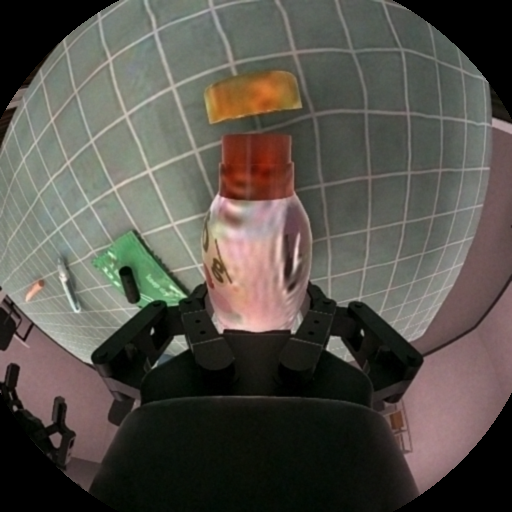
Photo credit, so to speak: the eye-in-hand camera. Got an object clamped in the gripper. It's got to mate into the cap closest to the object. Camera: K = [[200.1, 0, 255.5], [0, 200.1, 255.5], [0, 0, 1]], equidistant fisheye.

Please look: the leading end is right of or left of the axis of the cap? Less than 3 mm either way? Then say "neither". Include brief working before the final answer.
Leading end at (256, 134), cap at (255, 113)
Gap along the axis ≈ 10.9 mm
Pushed straight in, it lands at (252, 114)
Its miss has a component of 3.4 px left
Scale that way ≈ 2.13 px/mm
Offset = 3.4 / 2.13 = 1.6 mm
Answer: neither
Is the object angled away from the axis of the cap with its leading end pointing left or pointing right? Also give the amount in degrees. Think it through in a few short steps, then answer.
Leading end at (256, 134)
50 mm back along its center line: (257, 224)
If it were straight, that would be at (272, 218)
The difference has a component of 15.2 px left
At about 1.71 px/mm, that's 15.2 / 1.71 = 8.9 mm
Its tail end leans asin(8.9 / 50) = 10° that way, so its leading end points right
Answer: 10 degrees right
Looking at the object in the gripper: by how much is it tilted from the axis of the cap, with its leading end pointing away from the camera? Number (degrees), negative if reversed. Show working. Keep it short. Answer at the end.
If it were straight, the object would be seen about 94° from end-on
It's seen about 86° from end-on
Its tail end leans 94 - 86 = 8° closer to the camera, so its leading end points farther from the camera
Answer: 8
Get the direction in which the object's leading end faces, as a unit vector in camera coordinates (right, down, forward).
[-0.01, -0.86, -0.52]
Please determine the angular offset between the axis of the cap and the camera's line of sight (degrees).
88
